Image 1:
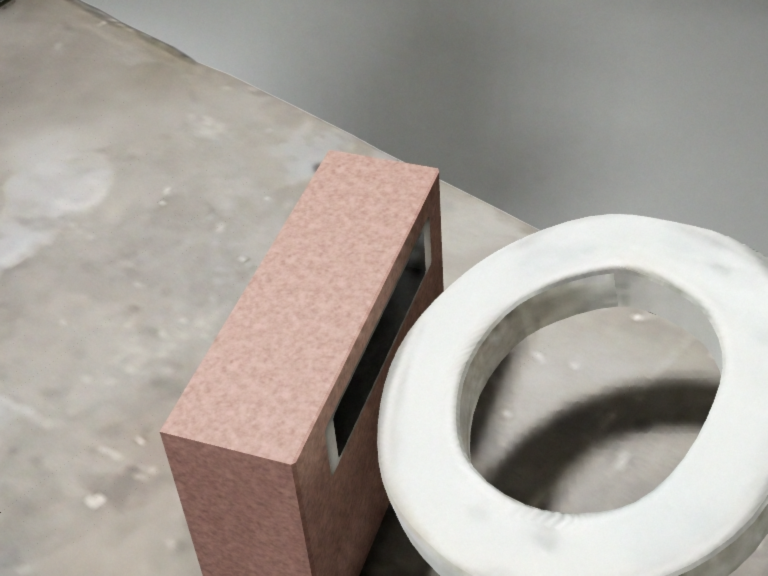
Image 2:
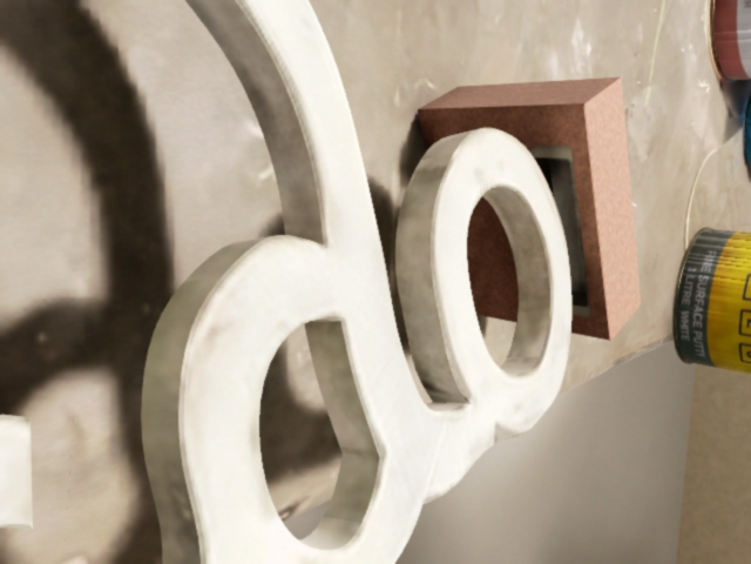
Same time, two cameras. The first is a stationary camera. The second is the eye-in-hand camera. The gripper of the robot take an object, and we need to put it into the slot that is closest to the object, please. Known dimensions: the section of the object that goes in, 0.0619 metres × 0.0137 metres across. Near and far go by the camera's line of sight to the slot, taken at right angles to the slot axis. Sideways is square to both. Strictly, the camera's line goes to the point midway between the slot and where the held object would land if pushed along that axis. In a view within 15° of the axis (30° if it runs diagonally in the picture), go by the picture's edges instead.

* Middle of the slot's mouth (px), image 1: (383, 338)
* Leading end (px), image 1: (401, 368)
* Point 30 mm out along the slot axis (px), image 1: (507, 364)
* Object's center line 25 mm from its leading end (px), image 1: (501, 392)
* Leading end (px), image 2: (546, 227)
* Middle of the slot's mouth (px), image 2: (561, 234)
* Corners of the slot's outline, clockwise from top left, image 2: (533, 157), (569, 158), (588, 307), (554, 302)
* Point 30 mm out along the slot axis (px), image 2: (522, 271)
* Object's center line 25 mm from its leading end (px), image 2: (518, 251)
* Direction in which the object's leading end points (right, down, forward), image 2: [0.56, -0.40, 0.72]
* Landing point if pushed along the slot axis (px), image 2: (554, 219)
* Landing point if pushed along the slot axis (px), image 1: (375, 363)

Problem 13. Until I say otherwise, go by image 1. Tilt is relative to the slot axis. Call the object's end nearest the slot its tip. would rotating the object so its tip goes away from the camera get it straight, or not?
no

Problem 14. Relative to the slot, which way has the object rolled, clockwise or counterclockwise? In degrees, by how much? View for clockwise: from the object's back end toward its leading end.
10° counterclockwise

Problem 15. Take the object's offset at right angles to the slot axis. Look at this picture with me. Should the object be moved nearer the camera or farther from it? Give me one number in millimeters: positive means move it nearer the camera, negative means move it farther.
-2.3 mm

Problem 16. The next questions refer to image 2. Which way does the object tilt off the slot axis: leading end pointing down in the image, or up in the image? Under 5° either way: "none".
none
